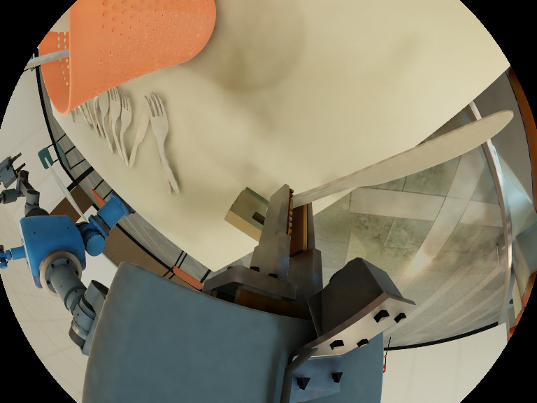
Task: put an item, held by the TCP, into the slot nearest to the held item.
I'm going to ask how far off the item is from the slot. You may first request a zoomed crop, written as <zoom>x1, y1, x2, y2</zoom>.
<zoom>220, 160, 320, 260</zoom>
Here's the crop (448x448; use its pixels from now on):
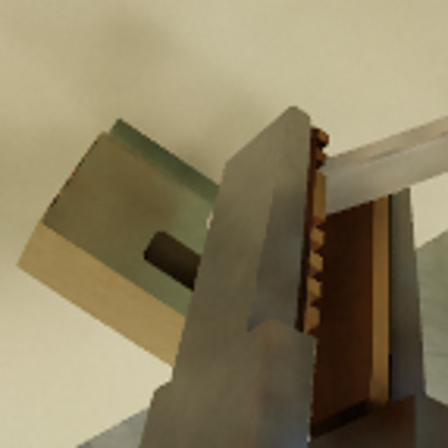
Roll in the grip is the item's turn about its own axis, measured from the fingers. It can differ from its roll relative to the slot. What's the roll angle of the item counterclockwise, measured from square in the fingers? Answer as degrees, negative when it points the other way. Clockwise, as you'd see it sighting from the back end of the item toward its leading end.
+8
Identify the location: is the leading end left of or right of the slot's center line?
right
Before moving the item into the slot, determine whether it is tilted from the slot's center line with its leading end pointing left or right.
left
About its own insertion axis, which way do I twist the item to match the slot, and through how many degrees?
Clockwise, through 18 degrees.
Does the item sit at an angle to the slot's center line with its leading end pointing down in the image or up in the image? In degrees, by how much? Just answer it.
up, 7°
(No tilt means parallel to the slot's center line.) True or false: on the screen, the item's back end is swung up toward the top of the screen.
False
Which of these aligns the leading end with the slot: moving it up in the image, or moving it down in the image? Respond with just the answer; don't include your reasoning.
down
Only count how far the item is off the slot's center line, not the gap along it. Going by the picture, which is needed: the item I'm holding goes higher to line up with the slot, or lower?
lower
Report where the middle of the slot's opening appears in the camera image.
(183, 264)
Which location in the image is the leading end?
(214, 227)
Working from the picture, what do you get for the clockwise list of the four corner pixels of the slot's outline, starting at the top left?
(158, 227), (224, 271), (207, 301), (140, 257)
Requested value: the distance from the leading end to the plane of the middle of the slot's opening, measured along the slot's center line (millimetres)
9 mm
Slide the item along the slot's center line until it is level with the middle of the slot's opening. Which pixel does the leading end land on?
(197, 243)
